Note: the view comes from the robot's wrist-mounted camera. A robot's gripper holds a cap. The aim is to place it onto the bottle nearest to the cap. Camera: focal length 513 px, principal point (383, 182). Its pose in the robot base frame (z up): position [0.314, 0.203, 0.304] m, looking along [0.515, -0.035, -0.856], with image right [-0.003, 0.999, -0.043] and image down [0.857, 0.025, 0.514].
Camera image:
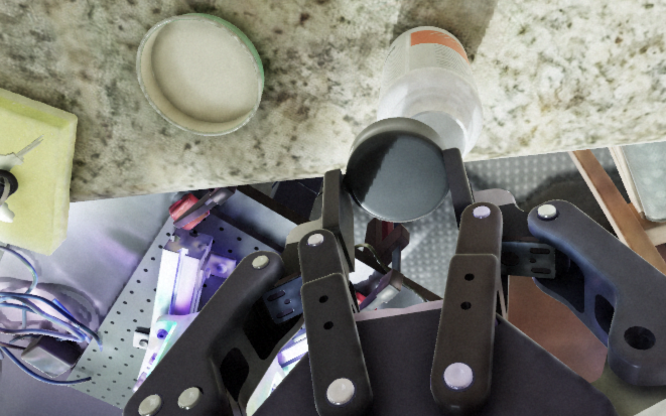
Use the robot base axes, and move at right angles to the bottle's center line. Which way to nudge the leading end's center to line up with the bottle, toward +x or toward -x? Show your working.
Move to the right ≈ 14.0 mm, along [-0.05, 1.00, 0.00]
Move further from the camera ≈ 2.3 mm, along [1.00, 0.05, 0.00]
x: 14.0 × -0.05 + 2.3 × 1.0 = 1.6 mm
Final answer: +x

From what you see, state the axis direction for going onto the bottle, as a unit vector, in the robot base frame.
[0.00, 0.00, -1.00]

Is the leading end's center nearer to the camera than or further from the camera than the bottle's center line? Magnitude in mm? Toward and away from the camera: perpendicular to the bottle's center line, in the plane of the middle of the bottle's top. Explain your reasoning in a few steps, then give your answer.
Leading end at (398, 162), bottle at (431, 144)
Gap along the axis ≈ 20.2 mm
Pushed straight on, it lands at (399, 140)
Its miss has a component of 4.7 px nearer to the camera
Scale that way ≈ 2.07 px/mm
Offset = 4.7 / 2.07 = 2.3 mm
Final answer: nearer, 2.3 mm

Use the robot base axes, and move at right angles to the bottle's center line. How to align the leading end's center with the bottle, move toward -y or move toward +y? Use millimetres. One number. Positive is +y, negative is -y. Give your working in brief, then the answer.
Move to the right ≈ 14.0 mm, along [-0.05, 1.00, 0.00]
Move further from the camera ≈ 2.3 mm, along [1.00, 0.05, 0.00]
y: 14.0 × 1.0 + 2.3 × 0.05 = 14.1 mm
Final answer: 14.1

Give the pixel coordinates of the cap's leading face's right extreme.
(449, 161)

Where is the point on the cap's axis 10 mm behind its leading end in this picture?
(398, 175)

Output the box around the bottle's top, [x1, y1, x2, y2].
[395, 110, 468, 175]

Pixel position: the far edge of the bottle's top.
(431, 175)

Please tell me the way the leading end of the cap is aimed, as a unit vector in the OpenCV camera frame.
[0.03, -0.51, 0.86]
